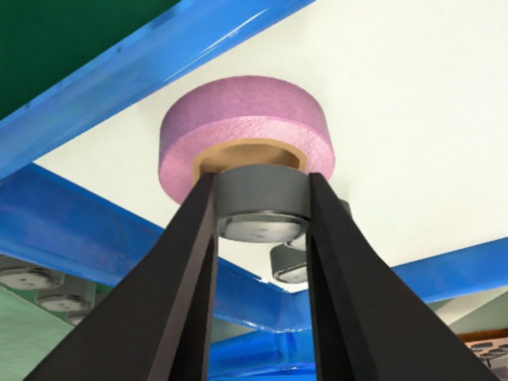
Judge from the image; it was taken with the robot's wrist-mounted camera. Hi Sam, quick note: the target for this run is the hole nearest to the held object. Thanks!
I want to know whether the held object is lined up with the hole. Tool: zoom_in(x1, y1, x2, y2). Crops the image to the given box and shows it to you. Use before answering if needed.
zoom_in(210, 90, 410, 290)
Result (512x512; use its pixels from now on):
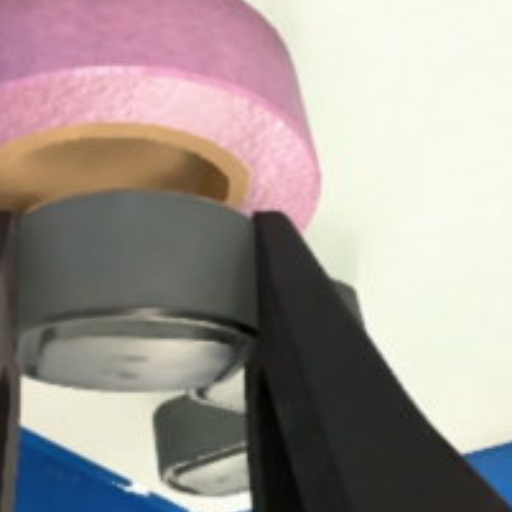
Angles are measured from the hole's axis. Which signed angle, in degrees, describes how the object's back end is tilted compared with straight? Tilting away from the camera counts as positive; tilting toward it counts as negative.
+10°
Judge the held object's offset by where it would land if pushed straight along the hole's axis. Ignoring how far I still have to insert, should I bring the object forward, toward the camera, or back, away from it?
I should bring it back.
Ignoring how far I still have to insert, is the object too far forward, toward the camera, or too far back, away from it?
It's too far forward.
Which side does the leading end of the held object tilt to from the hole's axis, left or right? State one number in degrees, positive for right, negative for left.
6
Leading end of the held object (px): (132, 240)
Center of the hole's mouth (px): (96, 225)
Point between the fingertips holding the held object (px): (132, 251)
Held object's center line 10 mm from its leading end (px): (132, 331)
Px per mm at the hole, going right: 9.2
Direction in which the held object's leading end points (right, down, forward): [0.01, -0.93, 0.37]
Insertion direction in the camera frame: [-0.09, -0.85, 0.53]
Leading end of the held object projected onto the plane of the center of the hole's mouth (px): (128, 210)
